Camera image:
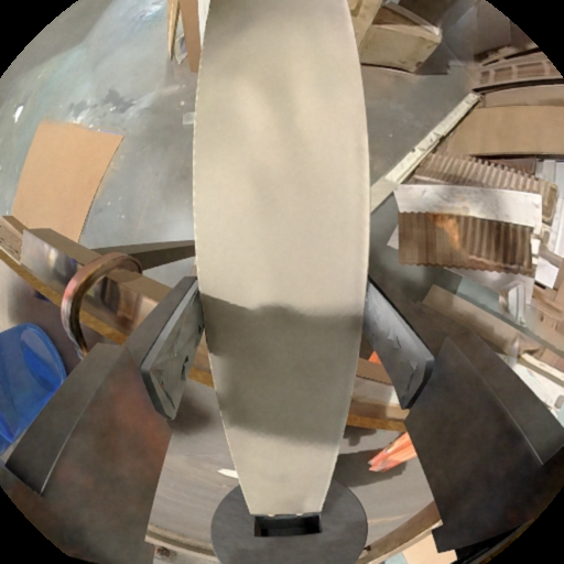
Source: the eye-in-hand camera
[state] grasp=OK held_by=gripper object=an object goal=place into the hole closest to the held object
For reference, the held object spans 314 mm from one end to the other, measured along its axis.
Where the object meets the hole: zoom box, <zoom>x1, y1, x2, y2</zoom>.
<zoom>110, 294, 380, 564</zoom>
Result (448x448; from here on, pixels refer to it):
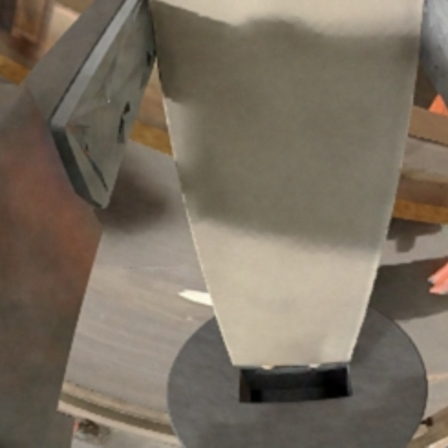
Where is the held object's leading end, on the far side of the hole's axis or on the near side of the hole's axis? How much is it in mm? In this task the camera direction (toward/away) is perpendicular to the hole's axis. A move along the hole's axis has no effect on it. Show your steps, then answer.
Leading end at (291, 360), hole at (294, 384)
Gap along the axis ≈ 19.6 mm
Pushed straight in, it lands at (294, 375)
Its miss has a component of 8.6 px to the far side
Scale that way ≈ 1.73 px/mm
Offset = 8.6 / 1.73 = 5.0 mm
Final answer: 5.0 mm to the far side
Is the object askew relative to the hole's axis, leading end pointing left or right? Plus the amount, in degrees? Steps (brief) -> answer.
Leading end at (291, 360)
50 mm back along its center line: (290, 316)
If it were straight, that would be at (279, 308)
The difference has a component of 9.5 px right
At about 2.92 px/mm, that's 9.5 / 2.92 = 3.3 mm
Its back end leans asin(3.3 / 50) = 4° that way, so its leading end points left
Final answer: 4 deg left
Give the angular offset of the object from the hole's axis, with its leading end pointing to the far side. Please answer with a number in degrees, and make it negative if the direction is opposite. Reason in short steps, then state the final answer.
If it were straight, the object would be seen about 25° from end-on
It's seen about 20° from end-on
Its back end leans 25 - 20 = 5° to the near side, so its leading end points to the far side
Final answer: 5
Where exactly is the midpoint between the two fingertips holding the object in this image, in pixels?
(286, 8)
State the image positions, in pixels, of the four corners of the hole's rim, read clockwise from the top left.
(240, 369), (347, 362), (352, 396), (238, 403)
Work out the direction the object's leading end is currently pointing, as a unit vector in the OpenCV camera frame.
[0.01, 0.96, 0.26]
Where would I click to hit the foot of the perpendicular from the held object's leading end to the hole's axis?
(290, 370)
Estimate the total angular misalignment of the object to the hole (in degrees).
6
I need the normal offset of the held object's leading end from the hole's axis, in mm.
5.1
